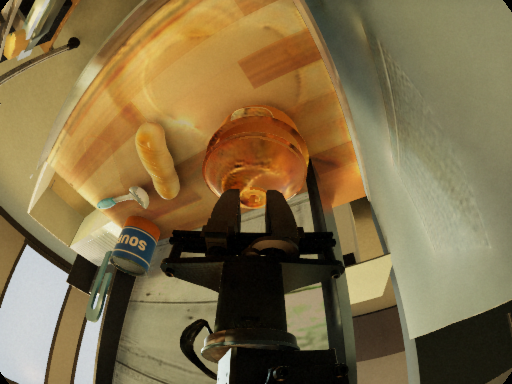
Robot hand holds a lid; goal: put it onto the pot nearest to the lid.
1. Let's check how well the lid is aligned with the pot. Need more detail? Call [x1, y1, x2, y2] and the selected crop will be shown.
[160, 50, 350, 240]
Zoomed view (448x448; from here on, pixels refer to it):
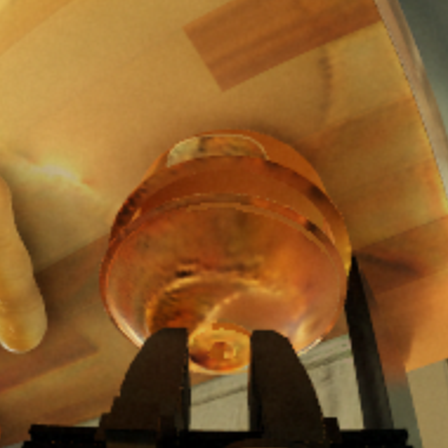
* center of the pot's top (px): (228, 266)
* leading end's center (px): (222, 296)
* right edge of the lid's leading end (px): (344, 302)
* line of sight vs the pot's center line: 38°
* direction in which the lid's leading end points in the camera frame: [0.01, -0.75, 0.66]
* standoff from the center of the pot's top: 18.1 mm
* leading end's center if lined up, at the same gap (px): (226, 298)
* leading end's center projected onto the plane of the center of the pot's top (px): (224, 264)

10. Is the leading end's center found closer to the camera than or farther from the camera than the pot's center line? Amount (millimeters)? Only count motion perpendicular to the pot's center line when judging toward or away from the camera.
0.7 mm closer

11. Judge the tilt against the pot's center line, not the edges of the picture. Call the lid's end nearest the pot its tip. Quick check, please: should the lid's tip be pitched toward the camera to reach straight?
No

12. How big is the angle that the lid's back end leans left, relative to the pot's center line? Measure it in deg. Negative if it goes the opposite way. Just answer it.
-2

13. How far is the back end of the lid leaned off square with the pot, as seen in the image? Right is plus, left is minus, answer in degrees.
2°

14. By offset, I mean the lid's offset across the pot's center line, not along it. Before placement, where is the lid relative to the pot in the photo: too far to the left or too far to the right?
It's too far to the left.

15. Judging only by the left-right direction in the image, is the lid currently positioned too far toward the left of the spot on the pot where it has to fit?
Yes
